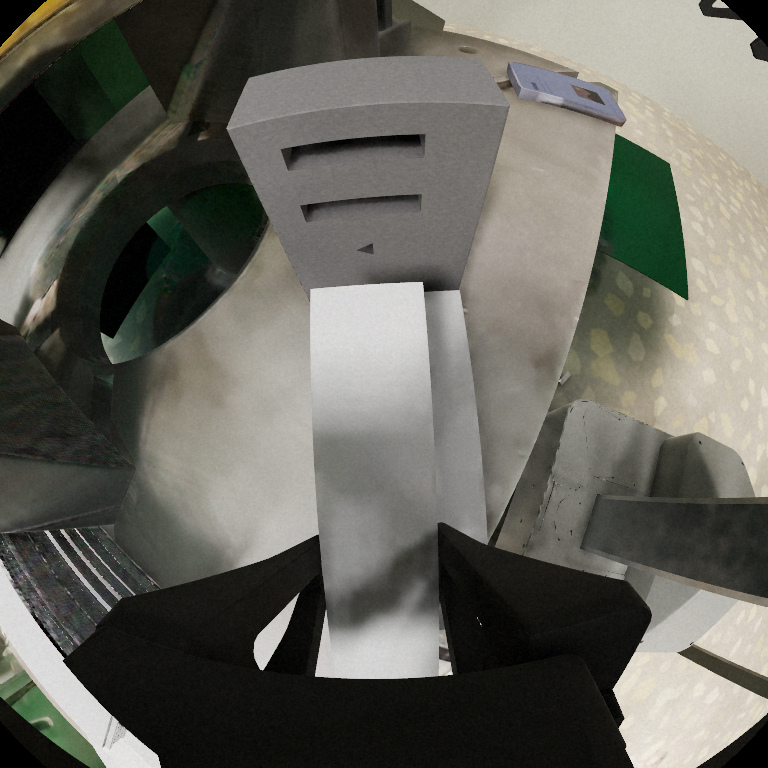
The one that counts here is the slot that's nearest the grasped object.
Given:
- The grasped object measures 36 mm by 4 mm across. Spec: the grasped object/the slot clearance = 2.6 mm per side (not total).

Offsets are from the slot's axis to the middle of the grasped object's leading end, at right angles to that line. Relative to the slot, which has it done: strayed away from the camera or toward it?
away
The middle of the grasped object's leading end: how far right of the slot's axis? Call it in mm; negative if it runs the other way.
0.4
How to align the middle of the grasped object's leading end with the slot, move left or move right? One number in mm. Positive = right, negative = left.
-0.4
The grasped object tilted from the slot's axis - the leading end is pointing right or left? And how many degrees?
Right, 0.7°
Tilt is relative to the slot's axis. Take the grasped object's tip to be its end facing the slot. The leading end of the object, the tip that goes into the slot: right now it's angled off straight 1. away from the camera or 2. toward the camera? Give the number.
2
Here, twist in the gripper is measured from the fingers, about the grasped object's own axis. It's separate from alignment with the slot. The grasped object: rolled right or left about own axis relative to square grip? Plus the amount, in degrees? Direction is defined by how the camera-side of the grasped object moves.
Right, 0.8°
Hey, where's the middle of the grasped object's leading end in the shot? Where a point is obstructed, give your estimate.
(366, 287)
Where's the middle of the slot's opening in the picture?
(361, 207)
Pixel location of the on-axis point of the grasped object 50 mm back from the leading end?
(373, 445)
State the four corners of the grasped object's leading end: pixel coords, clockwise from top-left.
(310, 289), (422, 281), (421, 286), (313, 293)
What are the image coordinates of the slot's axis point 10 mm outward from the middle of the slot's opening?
(362, 228)
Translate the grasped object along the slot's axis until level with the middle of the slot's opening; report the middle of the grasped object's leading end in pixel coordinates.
(363, 220)
